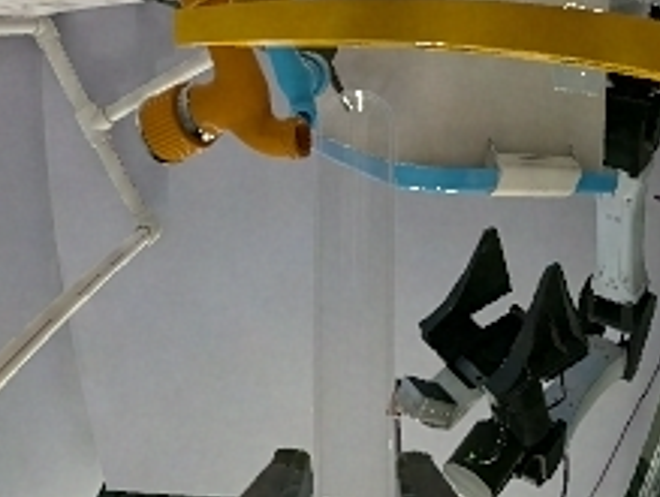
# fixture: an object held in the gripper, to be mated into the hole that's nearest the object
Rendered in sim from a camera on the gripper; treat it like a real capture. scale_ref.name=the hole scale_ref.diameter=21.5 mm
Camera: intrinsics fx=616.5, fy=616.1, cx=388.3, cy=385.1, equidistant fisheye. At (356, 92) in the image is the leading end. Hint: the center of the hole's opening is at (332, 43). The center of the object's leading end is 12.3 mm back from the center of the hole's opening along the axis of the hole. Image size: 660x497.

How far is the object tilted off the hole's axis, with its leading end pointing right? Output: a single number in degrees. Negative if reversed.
-1

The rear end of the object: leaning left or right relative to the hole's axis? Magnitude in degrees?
Right, 1°

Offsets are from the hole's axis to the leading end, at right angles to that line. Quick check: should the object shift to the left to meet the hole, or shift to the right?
It should shift to the left.

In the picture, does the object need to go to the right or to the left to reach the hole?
It needs to go to the left.

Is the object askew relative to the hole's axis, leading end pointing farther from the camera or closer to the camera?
Farther
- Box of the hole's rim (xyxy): [286, 41, 377, 45]
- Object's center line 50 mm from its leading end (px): (354, 292)
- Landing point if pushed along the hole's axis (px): (358, 44)
